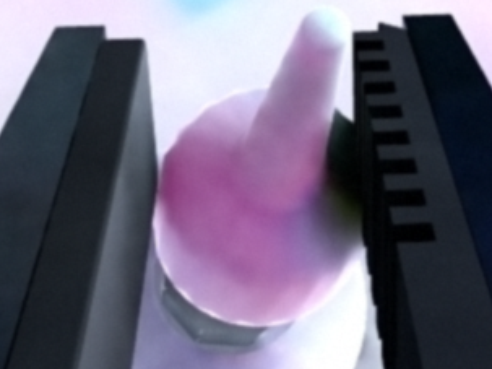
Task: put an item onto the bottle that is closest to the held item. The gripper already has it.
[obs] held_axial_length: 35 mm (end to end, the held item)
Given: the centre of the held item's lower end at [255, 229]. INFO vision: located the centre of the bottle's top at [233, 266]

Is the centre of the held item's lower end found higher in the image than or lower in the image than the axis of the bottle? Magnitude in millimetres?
Higher, 1 mm
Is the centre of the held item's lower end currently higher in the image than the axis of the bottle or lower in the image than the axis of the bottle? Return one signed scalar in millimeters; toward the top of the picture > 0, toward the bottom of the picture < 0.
+1
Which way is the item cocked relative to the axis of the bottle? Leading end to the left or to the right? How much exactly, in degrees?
Right, 1.3°
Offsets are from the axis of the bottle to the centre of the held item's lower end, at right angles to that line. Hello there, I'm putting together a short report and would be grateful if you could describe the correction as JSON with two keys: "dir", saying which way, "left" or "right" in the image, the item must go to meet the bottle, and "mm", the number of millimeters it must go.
{"dir": "left", "mm": 1}
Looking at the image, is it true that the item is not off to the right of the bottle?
No
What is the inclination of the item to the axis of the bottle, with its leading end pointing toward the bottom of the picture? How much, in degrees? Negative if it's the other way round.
+5.2
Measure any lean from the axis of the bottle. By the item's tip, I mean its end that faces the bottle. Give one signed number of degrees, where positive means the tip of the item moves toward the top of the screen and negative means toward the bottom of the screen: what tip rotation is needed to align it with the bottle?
5.2
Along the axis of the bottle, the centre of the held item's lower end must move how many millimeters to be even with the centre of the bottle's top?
Hard to tell when looking along the axis: roughly 8 to 20 mm. A side view would settle it.
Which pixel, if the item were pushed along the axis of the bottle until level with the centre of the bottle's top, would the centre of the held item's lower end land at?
[241, 257]
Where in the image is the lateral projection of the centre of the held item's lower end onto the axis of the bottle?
[247, 240]
